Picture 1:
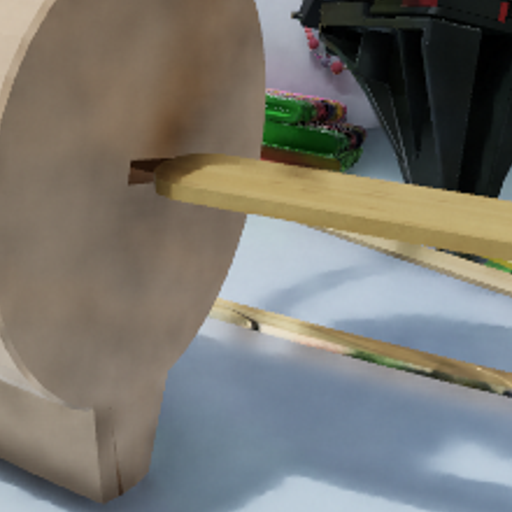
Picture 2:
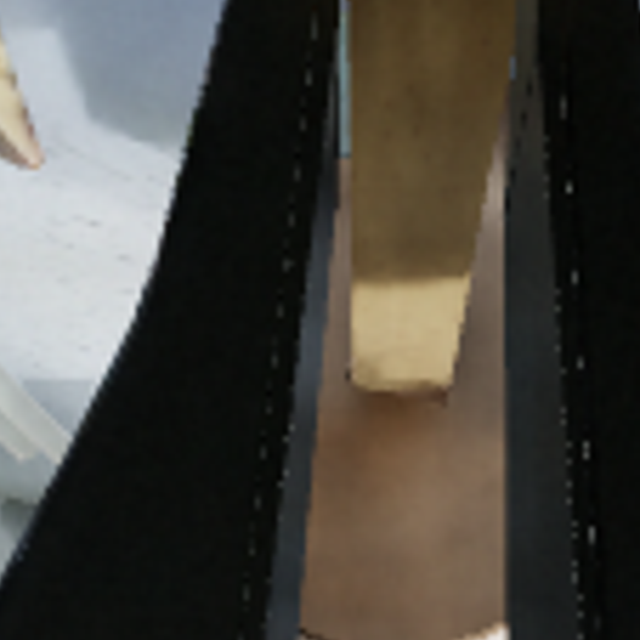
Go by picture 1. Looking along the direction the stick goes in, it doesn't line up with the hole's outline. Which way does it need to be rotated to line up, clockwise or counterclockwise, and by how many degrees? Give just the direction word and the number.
clockwise 15

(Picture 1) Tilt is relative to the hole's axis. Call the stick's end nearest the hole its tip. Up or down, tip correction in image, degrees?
Up 3°

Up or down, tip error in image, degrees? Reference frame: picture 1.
Down 3°
